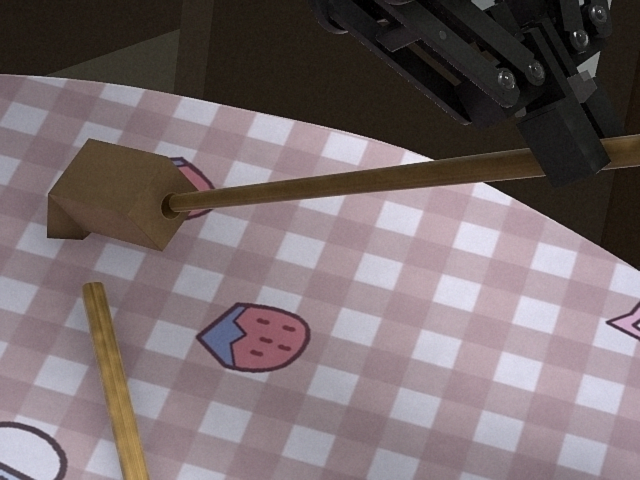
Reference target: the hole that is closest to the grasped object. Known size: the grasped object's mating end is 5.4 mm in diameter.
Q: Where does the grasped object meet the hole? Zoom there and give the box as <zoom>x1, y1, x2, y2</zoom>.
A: <zoom>120, 160, 220, 260</zoom>
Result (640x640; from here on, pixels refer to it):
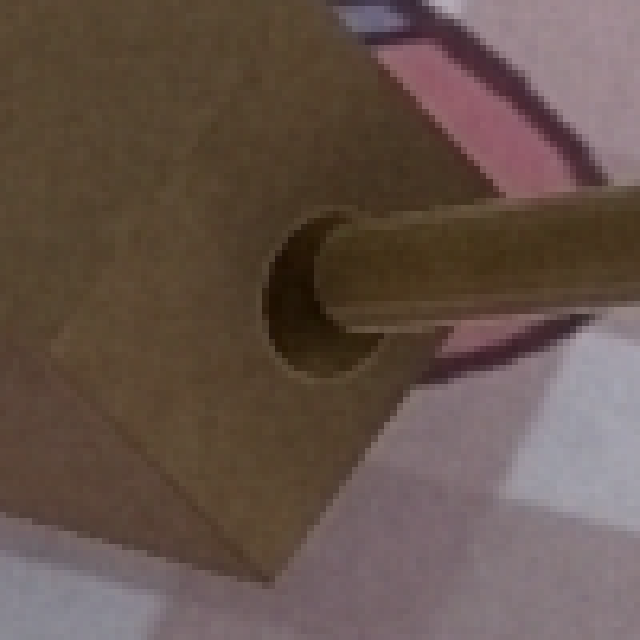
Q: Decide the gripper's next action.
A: Swing the grasped object's rear end 13° down in the image, pivoting on its leading end. Shift the grasped object 0.9 mm down in the image and 1.6 mm away from the camera. Then guide it straight in.
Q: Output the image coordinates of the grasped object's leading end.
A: (343, 279)
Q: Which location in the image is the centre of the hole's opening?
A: (330, 295)
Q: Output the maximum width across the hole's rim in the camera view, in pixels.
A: 167 px
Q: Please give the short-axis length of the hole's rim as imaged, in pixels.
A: 129 px
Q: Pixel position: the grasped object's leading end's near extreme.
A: (300, 268)
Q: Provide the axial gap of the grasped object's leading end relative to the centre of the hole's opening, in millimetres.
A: 2.7 mm
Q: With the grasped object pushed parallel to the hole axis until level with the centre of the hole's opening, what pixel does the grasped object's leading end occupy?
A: (308, 270)
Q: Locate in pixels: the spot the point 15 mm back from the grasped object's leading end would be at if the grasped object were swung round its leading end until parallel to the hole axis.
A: (548, 331)
